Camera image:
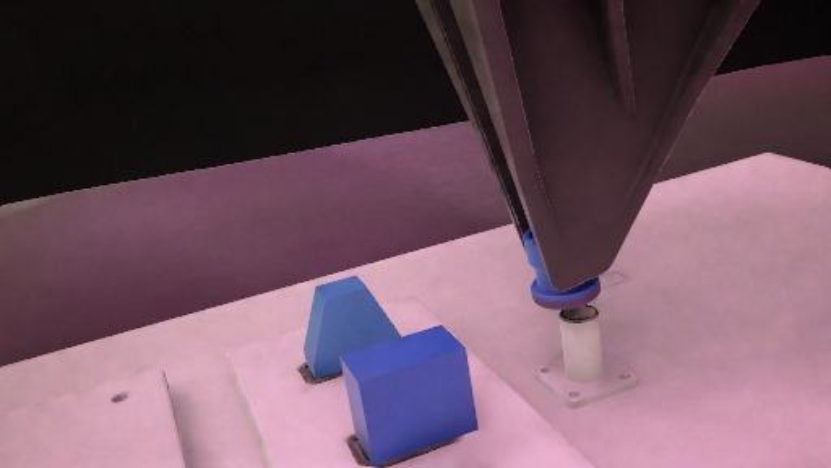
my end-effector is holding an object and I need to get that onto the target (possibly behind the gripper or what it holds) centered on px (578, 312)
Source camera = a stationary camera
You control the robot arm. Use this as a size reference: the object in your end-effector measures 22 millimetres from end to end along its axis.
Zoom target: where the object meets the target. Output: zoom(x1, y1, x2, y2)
zoom(500, 210, 670, 380)
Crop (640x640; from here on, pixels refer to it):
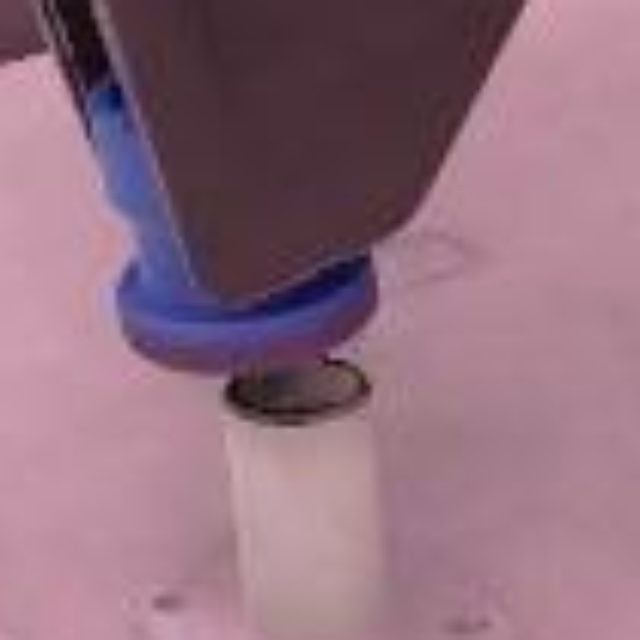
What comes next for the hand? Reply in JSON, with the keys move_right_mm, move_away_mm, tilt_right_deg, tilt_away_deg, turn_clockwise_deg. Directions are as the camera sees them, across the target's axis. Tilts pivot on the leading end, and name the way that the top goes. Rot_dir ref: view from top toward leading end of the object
{"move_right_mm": 2.1, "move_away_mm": 0.9, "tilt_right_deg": 4, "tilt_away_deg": 1, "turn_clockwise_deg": 0}
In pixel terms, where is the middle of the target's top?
(295, 384)
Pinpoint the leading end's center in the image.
(251, 320)
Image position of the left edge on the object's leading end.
(123, 339)
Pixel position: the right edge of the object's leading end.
(382, 301)
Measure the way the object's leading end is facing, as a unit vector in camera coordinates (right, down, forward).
[0.22, 0.91, 0.34]
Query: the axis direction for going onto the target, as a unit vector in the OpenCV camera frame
[0.15, 0.93, 0.34]
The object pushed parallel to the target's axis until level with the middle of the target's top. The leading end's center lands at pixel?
(258, 394)
